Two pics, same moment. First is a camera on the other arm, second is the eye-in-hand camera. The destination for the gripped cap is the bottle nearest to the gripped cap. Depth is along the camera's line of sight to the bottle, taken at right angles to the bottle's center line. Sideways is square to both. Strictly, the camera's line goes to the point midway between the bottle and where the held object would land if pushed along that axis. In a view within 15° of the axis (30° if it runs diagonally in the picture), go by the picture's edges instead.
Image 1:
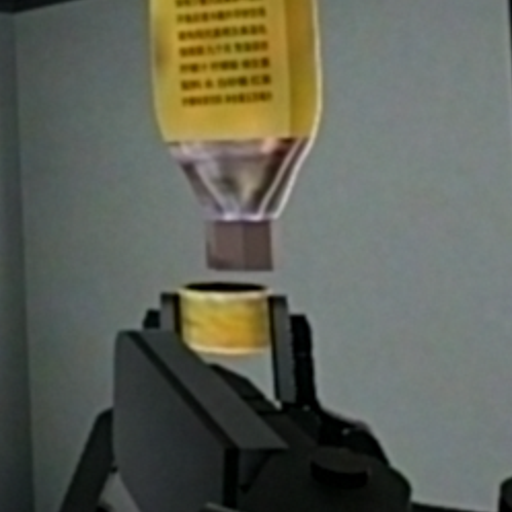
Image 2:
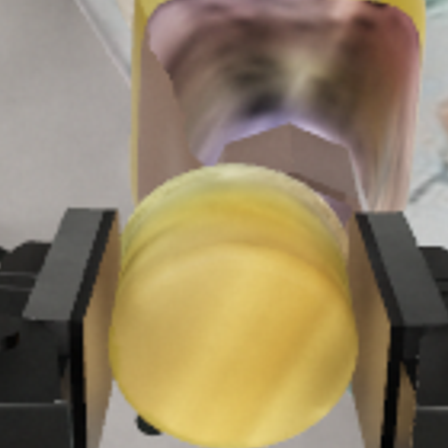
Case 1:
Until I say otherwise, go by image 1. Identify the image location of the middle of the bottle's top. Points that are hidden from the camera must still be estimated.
(244, 268)
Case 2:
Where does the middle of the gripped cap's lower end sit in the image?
(223, 287)
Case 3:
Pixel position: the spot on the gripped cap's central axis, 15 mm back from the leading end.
(225, 326)
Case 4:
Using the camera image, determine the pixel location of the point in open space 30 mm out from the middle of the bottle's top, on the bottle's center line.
(249, 347)
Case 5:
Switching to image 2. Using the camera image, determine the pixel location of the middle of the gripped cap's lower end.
(233, 269)
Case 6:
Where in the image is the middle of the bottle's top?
(287, 256)
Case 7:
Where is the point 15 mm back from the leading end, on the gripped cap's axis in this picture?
(233, 328)
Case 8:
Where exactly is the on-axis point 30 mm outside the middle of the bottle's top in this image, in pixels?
(295, 372)
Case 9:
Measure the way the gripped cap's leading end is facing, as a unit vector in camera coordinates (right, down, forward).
[0.04, -0.25, 0.97]
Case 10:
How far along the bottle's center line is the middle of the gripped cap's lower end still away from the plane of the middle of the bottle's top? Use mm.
7 mm
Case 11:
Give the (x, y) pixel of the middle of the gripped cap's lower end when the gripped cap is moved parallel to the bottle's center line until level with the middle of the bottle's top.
(233, 245)
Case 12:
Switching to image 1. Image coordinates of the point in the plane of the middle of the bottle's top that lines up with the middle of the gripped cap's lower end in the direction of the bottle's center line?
(222, 268)
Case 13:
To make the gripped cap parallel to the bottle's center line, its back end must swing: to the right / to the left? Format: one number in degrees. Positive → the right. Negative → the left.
-0.5
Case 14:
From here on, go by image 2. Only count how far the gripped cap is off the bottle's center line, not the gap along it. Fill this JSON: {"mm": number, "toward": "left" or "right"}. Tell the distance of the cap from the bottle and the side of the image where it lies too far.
{"mm": 8, "toward": "left"}
